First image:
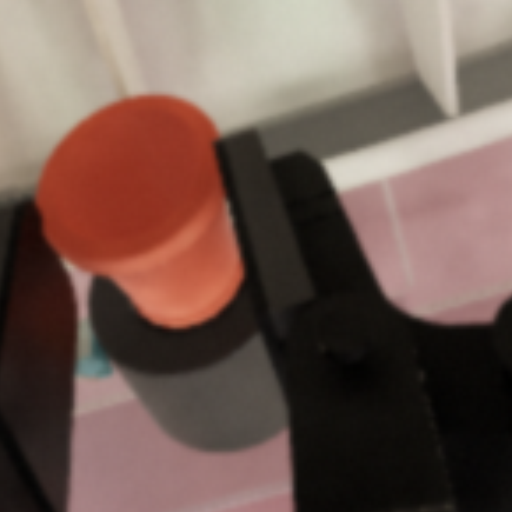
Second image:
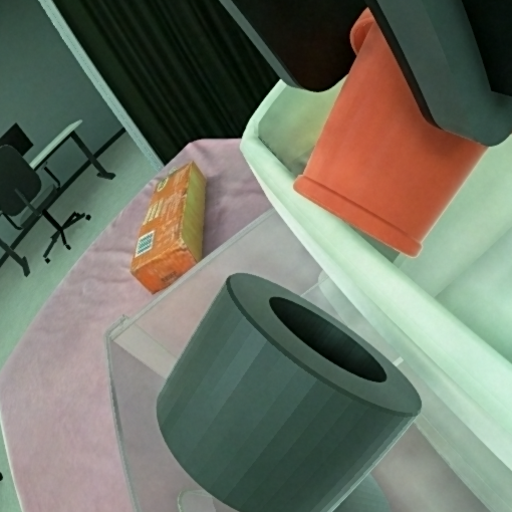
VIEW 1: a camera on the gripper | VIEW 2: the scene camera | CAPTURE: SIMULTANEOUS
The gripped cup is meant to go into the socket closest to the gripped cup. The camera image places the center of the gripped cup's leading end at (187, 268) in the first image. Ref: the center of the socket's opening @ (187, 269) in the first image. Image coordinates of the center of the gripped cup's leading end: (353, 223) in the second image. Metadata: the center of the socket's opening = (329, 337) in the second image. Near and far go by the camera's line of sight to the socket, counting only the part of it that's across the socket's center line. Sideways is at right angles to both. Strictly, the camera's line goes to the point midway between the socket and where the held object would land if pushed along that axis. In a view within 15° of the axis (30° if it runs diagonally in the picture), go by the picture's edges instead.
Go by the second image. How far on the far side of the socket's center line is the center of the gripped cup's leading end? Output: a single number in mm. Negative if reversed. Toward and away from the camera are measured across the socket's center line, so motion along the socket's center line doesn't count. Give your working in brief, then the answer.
The second image: leading end at (353, 223), socket at (329, 337)
The first image: leading end at (187, 268), socket at (187, 269)
Let g be the gap along the axis, d the offset away from the second image's camera, and s the offset to the right in the second image
s ≈ -7.5 mm
In the second image it looks 15.6 mm out along the axis: 0.98 g + 0.22 d + 0.01 s = 15.6
In the first image it looks 0.2 mm out along the axis: 0.66 g + 0.67 d + 0.33 s = 0.2
Solving: g = 19.4 mm, d = -15.1 mm
=> -15.1
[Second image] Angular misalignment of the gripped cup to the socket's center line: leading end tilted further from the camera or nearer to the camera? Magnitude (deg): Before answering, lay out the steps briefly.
Leading end at (353, 223)
10 mm back along its center line: (386, 165)
If it were straight, that would be at (390, 169)
The difference has a component of 1.6 px nearer to the camera
At about 1.68 px/mm, that's 1.6 / 1.68 = 1.0 mm
Its rear end leans asin(1.0 / 10) = 6° that way, so its leading end points further from the camera
=> 6° further
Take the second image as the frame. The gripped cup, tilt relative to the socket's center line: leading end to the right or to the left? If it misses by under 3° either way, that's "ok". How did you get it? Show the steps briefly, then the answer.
Leading end at (353, 223)
10 mm back along its center line: (386, 165)
If it were straight, that would be at (390, 169)
The difference has a component of 4.8 px to the left
At about 6.68 px/mm, that's 4.8 / 6.68 = 0.7 mm
Its rear end leans asin(0.7 / 10) = 4° that way, so its leading end points to the right
=> right
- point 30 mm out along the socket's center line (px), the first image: (132, 171)
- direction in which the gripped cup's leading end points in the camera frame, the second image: [-0.49, 0.86, 0.13]
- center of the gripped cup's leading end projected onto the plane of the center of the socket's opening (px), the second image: (280, 330)
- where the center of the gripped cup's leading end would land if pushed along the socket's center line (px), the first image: (223, 332)
